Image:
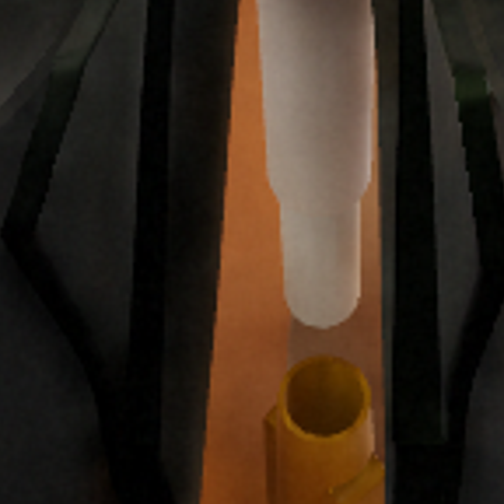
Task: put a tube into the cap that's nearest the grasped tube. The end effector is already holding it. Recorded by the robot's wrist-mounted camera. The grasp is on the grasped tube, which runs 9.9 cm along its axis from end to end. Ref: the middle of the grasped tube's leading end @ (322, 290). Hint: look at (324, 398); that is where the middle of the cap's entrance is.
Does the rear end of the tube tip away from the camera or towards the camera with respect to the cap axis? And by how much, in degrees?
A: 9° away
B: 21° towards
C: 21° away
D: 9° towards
D

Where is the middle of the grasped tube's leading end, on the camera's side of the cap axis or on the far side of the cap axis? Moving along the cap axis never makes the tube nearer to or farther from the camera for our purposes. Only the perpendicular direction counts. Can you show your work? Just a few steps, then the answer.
Leading end at (322, 290), cap at (324, 398)
Gap along the axis ≈ 14.2 mm
Pushed straight in, it lands at (322, 368)
Its miss has a component of 29.4 px away from the camera
Scale that way ≈ 8.94 px/mm
Offset = 29.4 / 8.94 = 3.3 mm
Answer: Far side

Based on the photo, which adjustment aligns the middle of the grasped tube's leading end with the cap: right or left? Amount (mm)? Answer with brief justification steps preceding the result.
Leading end at (322, 290), cap at (324, 398)
Gap along the axis ≈ 14.2 mm
Pushed straight in, it lands at (322, 368)
Its miss has a component of 1.3 px left
Scale that way ≈ 9.53 px/mm
Offset = 1.3 / 9.53 = 0.1 mm
Answer: Right, 0.1 mm

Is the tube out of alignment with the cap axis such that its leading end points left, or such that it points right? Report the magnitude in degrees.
0°
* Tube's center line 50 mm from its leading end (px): (316, 31)
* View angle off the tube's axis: 24°
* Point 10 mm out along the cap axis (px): (323, 343)
